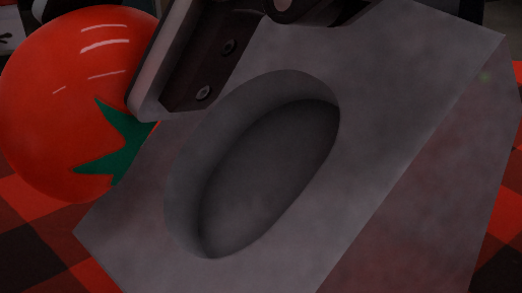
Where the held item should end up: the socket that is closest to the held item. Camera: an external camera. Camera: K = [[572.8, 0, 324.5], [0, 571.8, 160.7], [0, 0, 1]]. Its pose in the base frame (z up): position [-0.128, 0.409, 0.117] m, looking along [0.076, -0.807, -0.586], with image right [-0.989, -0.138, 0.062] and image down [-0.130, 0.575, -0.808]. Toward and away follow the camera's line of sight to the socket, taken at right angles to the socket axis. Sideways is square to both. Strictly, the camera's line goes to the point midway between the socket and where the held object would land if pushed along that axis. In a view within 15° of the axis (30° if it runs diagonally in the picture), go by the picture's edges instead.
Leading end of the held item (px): (104, 106)
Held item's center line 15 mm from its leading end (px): (61, 92)
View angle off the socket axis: 41 degrees
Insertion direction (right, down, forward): [0.40, 0.42, 0.82]
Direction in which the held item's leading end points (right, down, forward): [0.46, 0.17, 0.87]
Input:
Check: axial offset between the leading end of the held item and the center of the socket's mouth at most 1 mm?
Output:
No
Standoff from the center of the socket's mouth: 20 mm
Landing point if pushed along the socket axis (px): (147, 136)
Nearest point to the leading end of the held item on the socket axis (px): (206, 126)
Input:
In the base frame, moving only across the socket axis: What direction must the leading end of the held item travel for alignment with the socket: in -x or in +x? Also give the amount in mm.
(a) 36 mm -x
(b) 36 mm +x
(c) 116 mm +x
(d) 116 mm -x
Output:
a
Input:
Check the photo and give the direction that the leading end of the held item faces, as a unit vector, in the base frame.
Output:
[-0.41, -0.67, -0.62]
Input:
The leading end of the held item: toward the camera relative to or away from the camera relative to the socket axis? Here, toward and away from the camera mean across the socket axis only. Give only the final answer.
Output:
Away
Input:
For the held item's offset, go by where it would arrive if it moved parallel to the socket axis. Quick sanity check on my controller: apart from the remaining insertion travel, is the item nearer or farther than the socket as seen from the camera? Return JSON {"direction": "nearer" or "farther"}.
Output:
{"direction": "farther"}
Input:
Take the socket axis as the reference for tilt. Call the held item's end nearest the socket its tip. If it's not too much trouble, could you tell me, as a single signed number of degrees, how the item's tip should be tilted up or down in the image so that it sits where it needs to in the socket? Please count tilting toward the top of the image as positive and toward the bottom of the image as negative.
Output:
-14°
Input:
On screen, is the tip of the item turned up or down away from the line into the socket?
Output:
up
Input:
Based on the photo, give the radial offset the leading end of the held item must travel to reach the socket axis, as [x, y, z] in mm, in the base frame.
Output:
[-36.2, 15.6, 8.1]
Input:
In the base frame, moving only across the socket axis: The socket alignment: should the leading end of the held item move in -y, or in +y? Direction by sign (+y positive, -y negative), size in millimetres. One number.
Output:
16
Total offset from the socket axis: 40 mm
